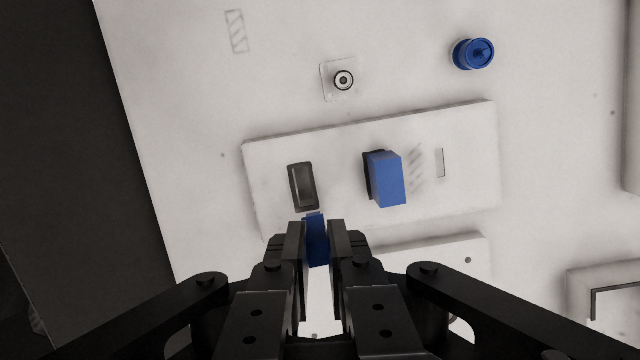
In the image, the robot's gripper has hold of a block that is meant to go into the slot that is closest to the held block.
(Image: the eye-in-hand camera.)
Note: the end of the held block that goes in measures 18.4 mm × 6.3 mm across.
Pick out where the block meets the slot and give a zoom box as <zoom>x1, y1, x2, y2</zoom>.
<zoom>240, 130, 390, 280</zoom>
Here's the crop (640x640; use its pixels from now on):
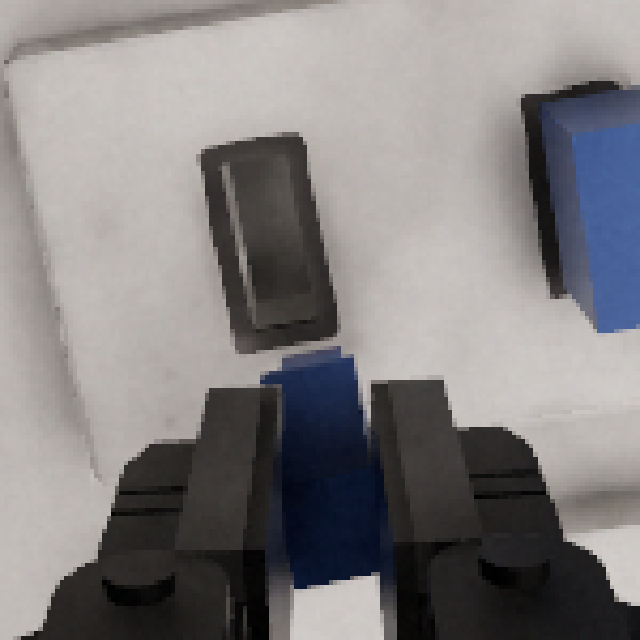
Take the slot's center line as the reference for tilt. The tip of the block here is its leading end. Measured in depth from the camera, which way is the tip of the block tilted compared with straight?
Away from the camera
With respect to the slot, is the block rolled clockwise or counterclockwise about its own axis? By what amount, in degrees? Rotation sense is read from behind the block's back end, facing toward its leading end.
counterclockwise, 1.8°
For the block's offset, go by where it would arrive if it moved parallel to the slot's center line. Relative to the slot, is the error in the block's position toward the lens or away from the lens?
Away from the lens
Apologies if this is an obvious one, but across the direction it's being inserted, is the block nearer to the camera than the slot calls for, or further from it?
further
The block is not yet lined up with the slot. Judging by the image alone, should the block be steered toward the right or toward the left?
Toward the left
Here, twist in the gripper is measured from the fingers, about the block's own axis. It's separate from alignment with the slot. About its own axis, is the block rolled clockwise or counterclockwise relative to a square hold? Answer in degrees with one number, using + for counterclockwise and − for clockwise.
+9.0
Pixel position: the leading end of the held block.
[328, 436]
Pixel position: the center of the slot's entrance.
[269, 244]
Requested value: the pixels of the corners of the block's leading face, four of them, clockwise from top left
[280, 357], [340, 345], [376, 514], [317, 526]
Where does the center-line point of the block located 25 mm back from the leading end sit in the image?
[332, 522]
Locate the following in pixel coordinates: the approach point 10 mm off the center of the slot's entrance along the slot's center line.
[266, 271]
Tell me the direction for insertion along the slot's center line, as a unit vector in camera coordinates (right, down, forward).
[-0.01, -0.26, 0.96]
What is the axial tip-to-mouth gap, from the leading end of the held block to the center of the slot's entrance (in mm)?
17.1 mm
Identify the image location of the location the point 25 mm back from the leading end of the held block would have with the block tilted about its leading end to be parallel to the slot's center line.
[331, 546]
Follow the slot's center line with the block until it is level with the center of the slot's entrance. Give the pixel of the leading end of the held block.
[327, 377]
